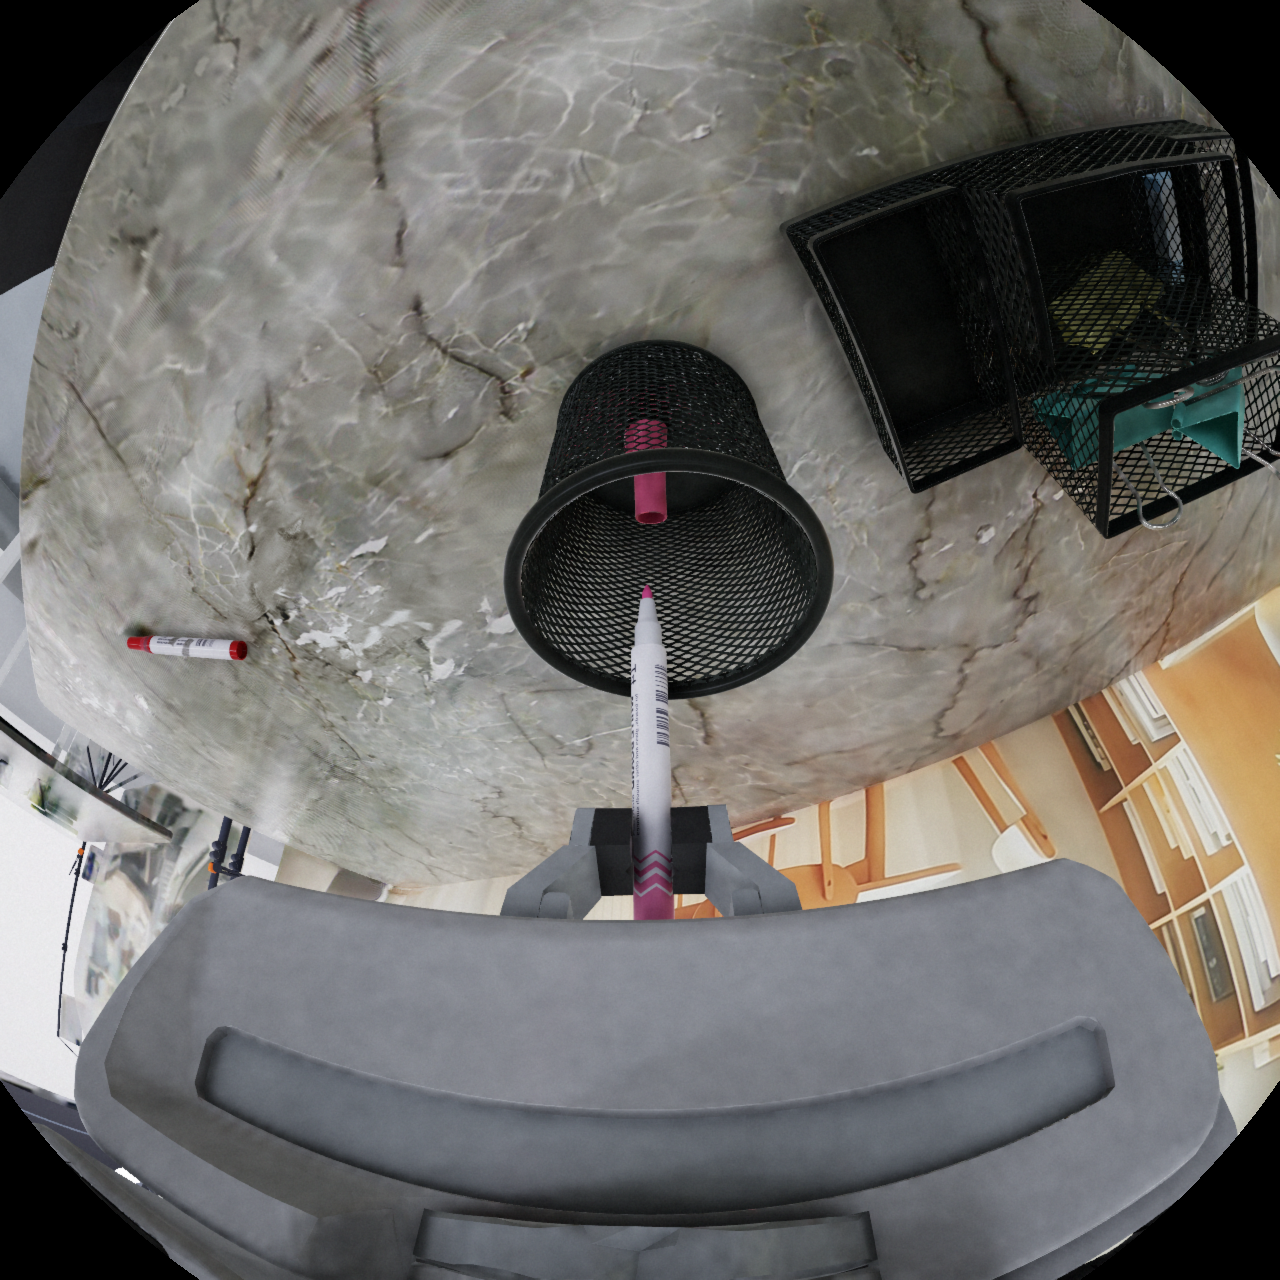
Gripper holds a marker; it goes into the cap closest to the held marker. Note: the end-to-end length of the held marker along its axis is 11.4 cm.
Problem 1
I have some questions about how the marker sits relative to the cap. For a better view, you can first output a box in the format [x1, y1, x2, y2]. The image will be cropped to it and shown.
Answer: [550, 490, 750, 690]
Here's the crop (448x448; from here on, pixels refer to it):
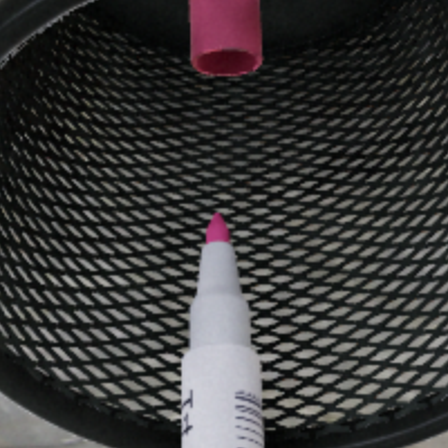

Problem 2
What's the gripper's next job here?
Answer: Tilt the marker's tail end 17° further from the camera, pivoting on its leading end. Move the marker 2 mm to the right and 2 mm nearer to the camera. Then push it straight in.
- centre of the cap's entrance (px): (226, 62)
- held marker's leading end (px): (217, 214)
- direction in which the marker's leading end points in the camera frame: [-0.01, -0.88, 0.47]
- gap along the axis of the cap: 23 mm
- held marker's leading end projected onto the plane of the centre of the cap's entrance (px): (212, 68)
